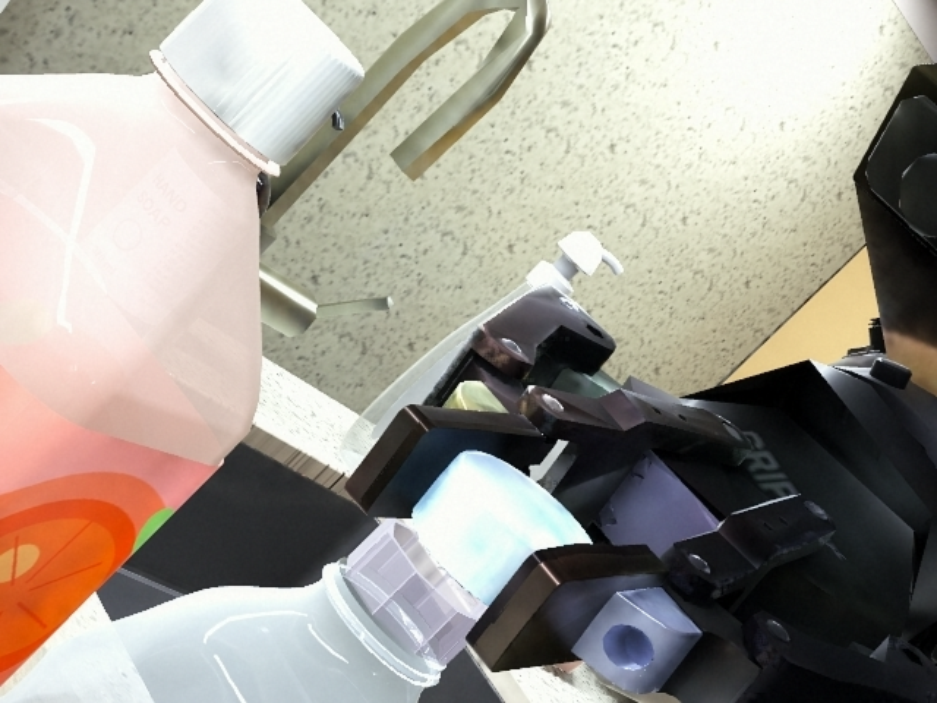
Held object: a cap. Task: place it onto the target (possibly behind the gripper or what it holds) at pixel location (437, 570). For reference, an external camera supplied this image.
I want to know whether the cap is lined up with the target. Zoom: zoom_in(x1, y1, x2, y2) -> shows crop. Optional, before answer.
zoom_in(360, 413, 650, 703)
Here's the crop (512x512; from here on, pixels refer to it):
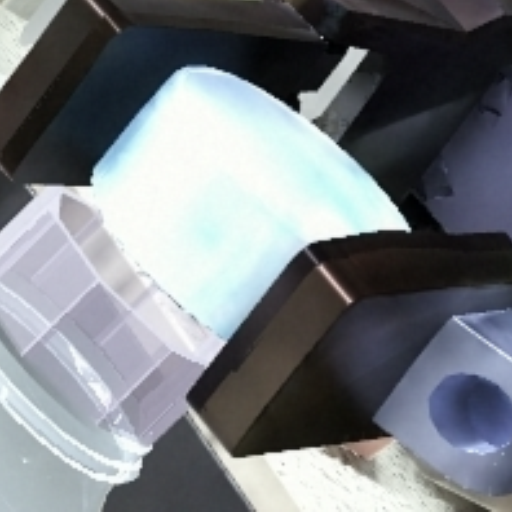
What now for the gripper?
Tilt the cap's tail end 6° down in the image and 7° away from the camera, pivoting on its leading end. Move the cap 5 mm up in the image and 4 mm away from the camera. Then guide it straight on.
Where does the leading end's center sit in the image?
[215, 269]
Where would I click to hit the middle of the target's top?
[136, 277]
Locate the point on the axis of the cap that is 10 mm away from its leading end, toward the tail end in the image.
[276, 197]
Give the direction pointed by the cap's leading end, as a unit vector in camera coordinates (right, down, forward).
[-0.61, 0.76, 0.24]
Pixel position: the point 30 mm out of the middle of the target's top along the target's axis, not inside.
[342, 77]
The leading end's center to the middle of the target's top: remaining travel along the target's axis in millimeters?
7 mm
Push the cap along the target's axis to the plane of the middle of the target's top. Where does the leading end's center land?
[164, 319]
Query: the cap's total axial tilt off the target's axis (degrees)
9°
